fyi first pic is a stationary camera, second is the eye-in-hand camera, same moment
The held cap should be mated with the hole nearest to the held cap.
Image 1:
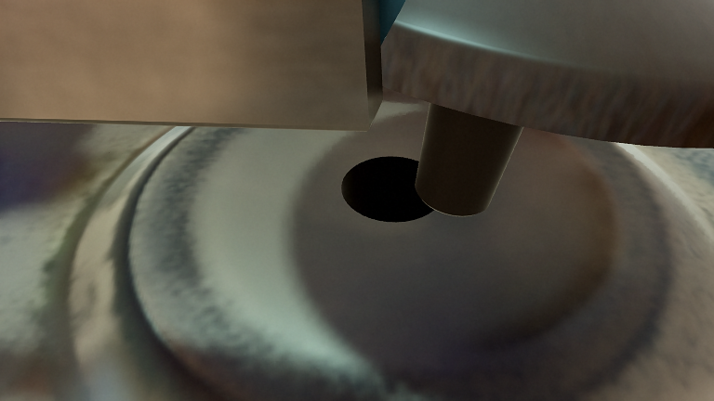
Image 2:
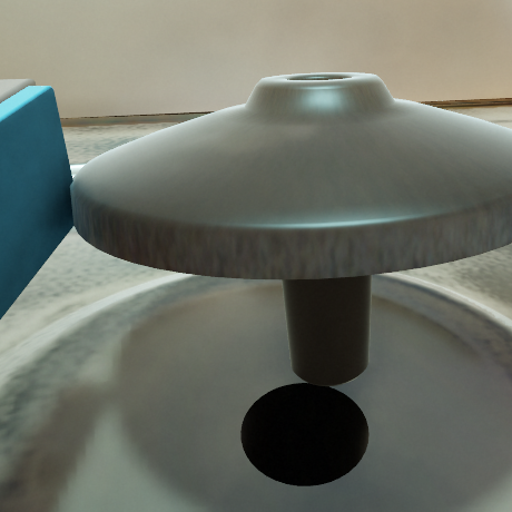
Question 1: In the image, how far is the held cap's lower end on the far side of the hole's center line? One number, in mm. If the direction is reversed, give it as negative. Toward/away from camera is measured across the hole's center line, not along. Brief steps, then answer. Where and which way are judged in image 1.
Image 1: lower end at (451, 195), hole at (392, 186)
Image 2: lower end at (330, 364), hole at (305, 429)
Let g be the gap along the axis, d the offset away from image 1's camera, and s the offset to the right in image 1
s ≈ 11.7 mm
In image 1 it looks -1.2 mm out along the axis: 0.77 g + 0.63 d - 0.05 s = -1.2
In image 2 it looks 3.6 mm across the axis (right is positive): -0.99 d - 0.1 s = 3.6
Solving: g = 3.1 mm, d = -4.8 mm
Answer: -4.8

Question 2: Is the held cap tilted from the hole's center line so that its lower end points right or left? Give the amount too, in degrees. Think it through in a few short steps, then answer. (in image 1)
Lower end at (451, 195)
30 mm back along its center line: (497, 43)
If it were straight, that would be at (471, 47)
The difference has a component of 26.4 px right
At about 6.56 px/mm, that's 26.4 / 6.56 = 4.0 mm
Its tail end leans asin(4.0 / 30) = 8° that way, so its lower end points left
Answer: 8° left

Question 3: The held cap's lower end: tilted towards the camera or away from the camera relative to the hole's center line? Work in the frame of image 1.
Towards

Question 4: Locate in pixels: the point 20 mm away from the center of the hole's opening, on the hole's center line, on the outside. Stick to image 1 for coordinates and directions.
(395, 101)

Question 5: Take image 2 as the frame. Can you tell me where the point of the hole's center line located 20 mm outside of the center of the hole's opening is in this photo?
(313, 326)

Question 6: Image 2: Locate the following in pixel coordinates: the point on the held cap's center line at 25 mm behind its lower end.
(325, 236)

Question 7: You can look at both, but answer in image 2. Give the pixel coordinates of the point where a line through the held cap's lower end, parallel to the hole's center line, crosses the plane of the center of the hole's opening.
(329, 378)

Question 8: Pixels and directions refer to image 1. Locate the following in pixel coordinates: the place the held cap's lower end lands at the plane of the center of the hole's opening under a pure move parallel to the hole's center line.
(449, 207)

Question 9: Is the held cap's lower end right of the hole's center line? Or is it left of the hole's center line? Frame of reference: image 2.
Right
